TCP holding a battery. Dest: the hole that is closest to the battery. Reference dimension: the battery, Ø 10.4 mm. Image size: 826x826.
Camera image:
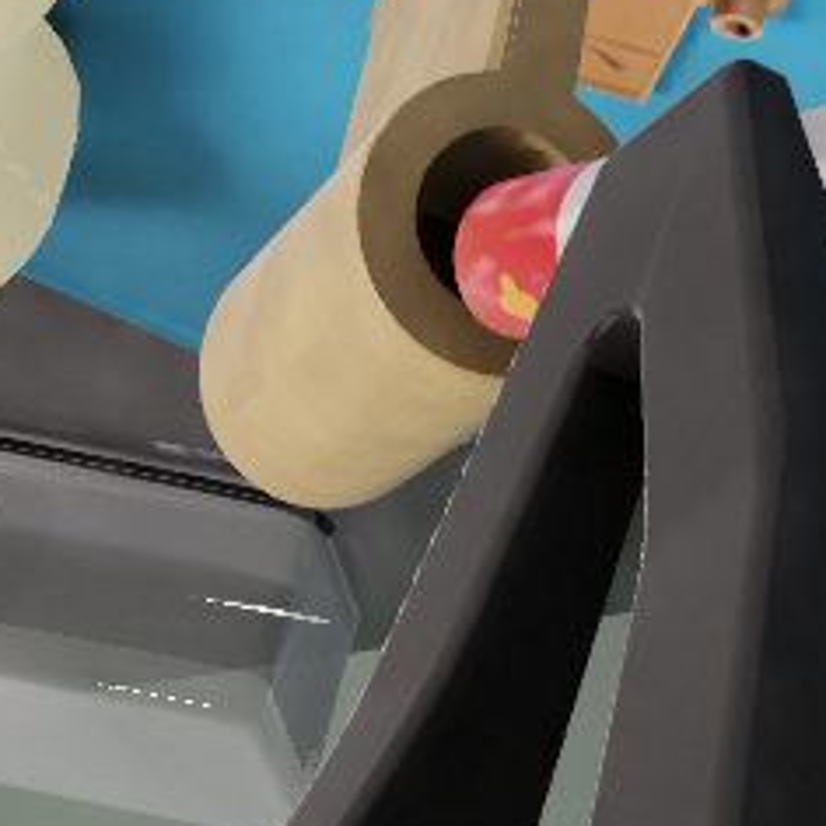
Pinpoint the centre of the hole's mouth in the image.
(505, 218)
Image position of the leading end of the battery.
(511, 259)
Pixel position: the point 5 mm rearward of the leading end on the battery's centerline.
(546, 252)
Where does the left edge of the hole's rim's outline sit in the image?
(415, 205)
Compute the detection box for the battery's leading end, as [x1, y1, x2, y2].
[445, 182, 575, 337]
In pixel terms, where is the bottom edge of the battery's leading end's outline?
(499, 337)
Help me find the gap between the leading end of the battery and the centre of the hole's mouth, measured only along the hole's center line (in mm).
3 mm
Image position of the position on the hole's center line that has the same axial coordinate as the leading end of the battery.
(521, 205)
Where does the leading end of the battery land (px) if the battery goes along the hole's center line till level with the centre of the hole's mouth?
(495, 272)
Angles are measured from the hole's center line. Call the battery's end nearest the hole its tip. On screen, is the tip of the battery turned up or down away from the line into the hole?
up
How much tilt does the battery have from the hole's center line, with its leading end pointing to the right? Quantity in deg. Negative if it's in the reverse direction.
-9
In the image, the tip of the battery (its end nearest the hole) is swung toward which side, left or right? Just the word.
left
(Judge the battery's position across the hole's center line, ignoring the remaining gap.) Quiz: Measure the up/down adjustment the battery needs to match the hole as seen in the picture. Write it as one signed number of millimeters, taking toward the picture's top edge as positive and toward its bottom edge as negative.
+4 mm
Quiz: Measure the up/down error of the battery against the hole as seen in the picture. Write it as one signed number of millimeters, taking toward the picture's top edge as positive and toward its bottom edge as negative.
-4 mm
